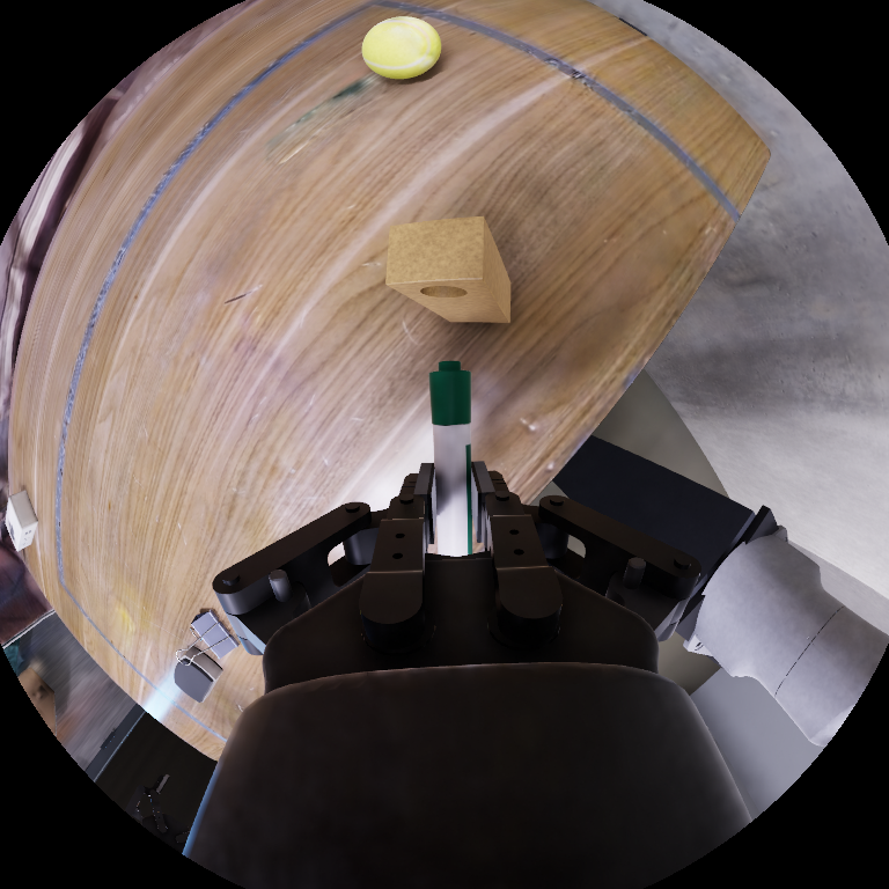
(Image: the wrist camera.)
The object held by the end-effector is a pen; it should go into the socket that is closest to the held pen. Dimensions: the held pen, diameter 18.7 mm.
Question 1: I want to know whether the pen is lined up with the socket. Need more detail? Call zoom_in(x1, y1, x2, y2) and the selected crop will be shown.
zoom_in(280, 200, 580, 500)
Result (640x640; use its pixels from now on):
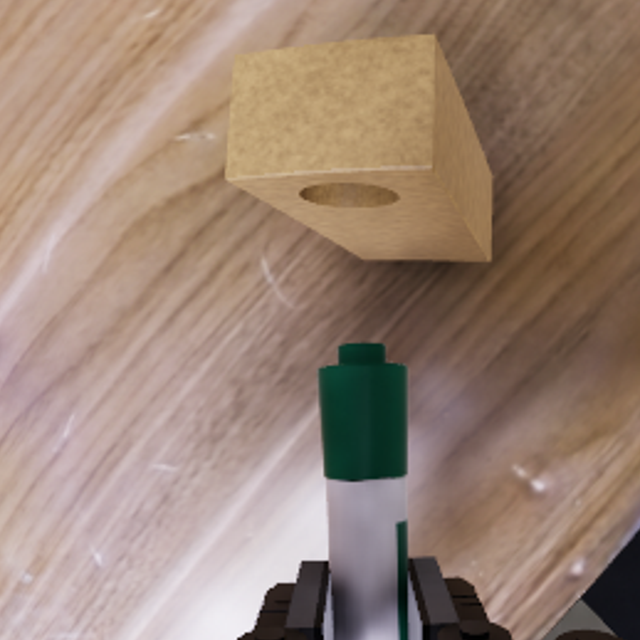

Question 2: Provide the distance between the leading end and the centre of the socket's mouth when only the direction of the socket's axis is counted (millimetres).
31 mm

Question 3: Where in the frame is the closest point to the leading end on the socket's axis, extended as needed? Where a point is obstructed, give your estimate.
(343, 344)

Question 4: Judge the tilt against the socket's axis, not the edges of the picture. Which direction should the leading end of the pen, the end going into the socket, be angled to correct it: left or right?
right

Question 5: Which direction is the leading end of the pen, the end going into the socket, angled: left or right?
left

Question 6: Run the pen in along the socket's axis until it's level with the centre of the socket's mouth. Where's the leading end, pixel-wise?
(367, 196)

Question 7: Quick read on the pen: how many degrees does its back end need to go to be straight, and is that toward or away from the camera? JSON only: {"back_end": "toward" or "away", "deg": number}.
{"back_end": "away", "deg": 3.9}

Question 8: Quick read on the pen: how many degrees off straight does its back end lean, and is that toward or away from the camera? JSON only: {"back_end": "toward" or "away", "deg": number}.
{"back_end": "toward", "deg": 3.9}

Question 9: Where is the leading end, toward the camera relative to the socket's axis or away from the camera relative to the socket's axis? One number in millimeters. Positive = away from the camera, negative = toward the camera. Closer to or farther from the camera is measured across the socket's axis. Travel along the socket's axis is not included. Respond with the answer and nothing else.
0

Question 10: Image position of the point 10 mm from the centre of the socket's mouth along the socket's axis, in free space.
(347, 242)

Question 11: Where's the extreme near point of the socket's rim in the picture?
(349, 182)

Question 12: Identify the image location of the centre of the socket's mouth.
(349, 196)
